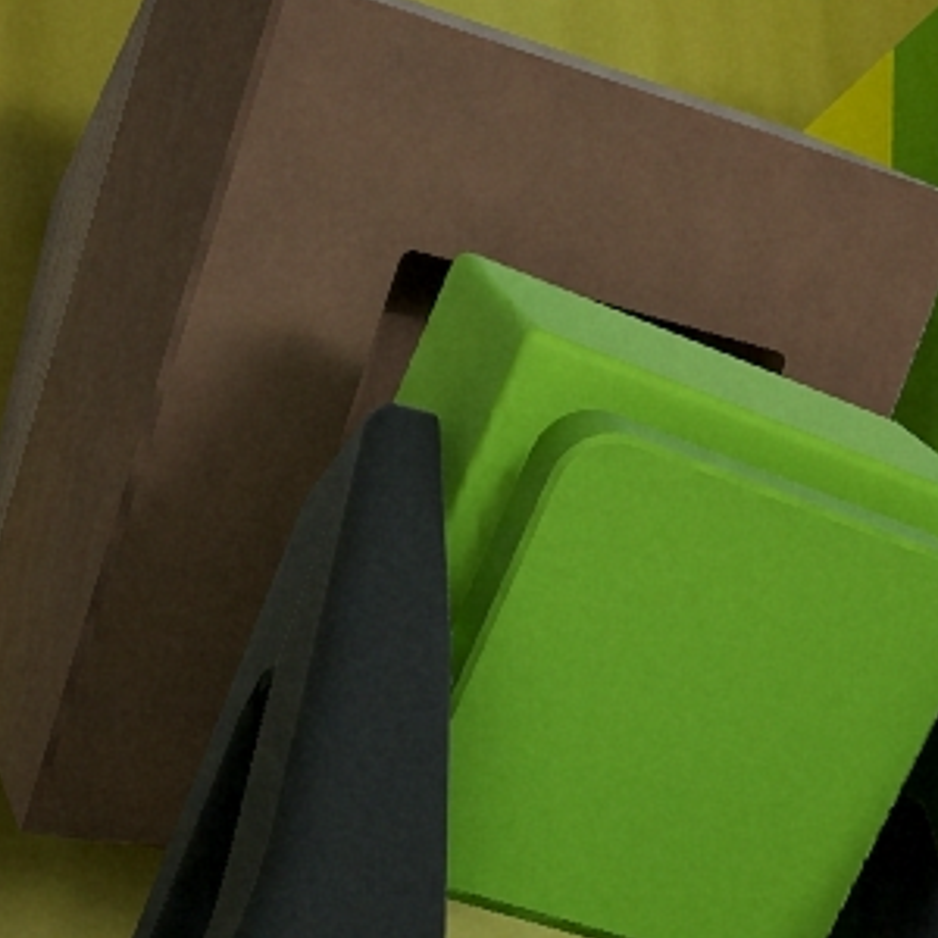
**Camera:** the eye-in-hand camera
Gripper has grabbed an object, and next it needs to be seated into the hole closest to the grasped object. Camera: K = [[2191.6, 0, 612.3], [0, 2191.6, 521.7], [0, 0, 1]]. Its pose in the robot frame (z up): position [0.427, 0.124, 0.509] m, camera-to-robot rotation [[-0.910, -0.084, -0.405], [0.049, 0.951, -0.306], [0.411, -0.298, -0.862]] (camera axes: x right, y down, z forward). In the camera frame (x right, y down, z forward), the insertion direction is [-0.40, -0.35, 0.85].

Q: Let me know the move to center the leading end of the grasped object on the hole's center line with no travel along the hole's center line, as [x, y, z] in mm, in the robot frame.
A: [-6.7, 2.9, -2.7]

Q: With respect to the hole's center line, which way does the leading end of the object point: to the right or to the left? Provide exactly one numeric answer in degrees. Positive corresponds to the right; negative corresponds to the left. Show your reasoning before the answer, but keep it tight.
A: Leading end at [587, 568]
20 mm back along its center line: [677, 694]
If it were straight, that would be at [730, 699]
The difference has a component of 51.8 px to the left
At about 16.65 px/mm, that's 51.8 / 16.65 = 3.1 mm
Its tail end leans asin(3.1 / 20) = 9° that way, so its leading end points to the right
Answer: 9

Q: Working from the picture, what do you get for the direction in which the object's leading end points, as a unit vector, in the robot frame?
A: [-0.11, -0.60, -0.79]

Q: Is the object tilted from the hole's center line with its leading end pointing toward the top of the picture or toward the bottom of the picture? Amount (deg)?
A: Down, 2°

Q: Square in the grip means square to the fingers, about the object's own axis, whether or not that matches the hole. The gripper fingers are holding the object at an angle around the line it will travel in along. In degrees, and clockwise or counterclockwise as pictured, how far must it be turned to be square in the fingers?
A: 6 degrees, counterclockwise

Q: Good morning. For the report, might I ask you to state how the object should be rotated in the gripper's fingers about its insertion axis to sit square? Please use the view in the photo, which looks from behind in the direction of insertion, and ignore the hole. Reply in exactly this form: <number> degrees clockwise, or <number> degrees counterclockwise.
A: 6 degrees counterclockwise

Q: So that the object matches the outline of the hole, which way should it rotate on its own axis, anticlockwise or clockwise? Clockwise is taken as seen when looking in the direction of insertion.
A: Anticlockwise

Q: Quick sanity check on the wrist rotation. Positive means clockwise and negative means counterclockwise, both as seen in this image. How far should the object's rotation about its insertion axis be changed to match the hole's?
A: -5°

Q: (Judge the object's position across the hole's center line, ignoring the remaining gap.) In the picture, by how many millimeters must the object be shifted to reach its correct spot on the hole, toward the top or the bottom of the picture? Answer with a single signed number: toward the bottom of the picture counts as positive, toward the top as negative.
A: +5.4 mm

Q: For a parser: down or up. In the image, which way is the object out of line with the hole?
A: up
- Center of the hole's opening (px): [533, 510]
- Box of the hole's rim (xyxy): [264, 247, 788, 738]
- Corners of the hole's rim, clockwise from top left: [403, 247], [788, 354], [647, 738], [264, 674]

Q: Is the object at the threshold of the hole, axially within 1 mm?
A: No
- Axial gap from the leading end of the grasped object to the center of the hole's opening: 23.1 mm
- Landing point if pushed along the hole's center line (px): [460, 452]
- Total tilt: 9°
